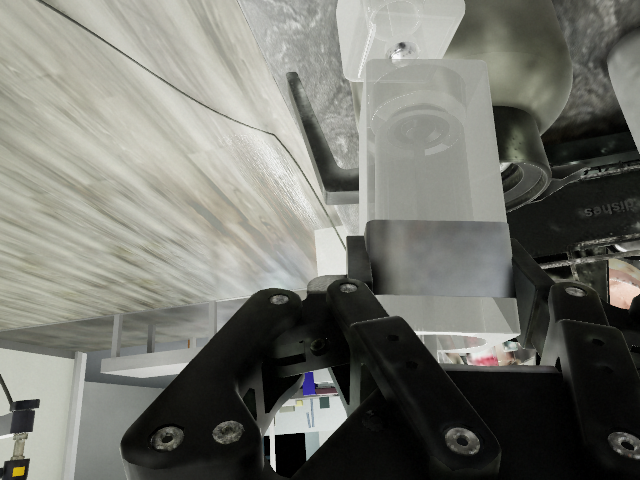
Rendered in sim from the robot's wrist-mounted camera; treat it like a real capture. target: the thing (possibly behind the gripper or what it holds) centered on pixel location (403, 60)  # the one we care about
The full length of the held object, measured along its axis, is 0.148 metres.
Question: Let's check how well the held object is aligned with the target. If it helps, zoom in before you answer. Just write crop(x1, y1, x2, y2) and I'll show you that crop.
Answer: crop(310, 20, 490, 200)
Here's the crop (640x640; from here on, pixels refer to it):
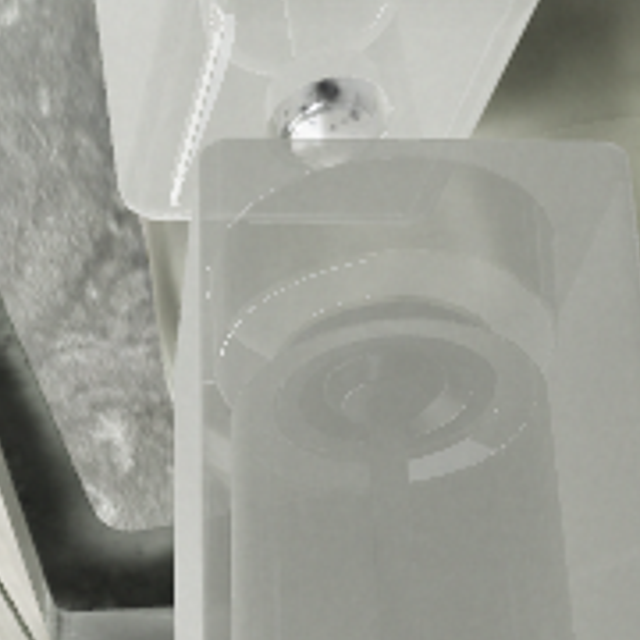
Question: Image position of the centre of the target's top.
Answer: (331, 142)
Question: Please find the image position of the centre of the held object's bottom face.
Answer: (377, 274)
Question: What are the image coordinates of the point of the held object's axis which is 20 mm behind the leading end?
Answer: (386, 415)
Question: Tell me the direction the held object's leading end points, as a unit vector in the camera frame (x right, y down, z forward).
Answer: [0.03, -0.93, 0.36]
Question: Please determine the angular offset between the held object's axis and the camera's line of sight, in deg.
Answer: 52°
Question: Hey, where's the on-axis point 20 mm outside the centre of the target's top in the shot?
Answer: (354, 267)
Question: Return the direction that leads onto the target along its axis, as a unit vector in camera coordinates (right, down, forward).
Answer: [-0.08, -0.93, 0.37]
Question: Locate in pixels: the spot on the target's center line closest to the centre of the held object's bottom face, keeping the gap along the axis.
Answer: (360, 300)
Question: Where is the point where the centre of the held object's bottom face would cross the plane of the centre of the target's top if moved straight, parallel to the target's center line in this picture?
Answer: (347, 114)
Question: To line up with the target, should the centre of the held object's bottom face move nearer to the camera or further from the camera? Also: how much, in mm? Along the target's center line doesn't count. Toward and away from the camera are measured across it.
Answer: further, 4 mm
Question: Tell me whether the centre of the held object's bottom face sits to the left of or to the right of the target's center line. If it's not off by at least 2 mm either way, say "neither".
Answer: right
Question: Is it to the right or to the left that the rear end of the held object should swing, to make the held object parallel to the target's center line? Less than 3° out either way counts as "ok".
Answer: right
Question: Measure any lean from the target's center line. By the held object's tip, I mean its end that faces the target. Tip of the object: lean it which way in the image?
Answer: Left
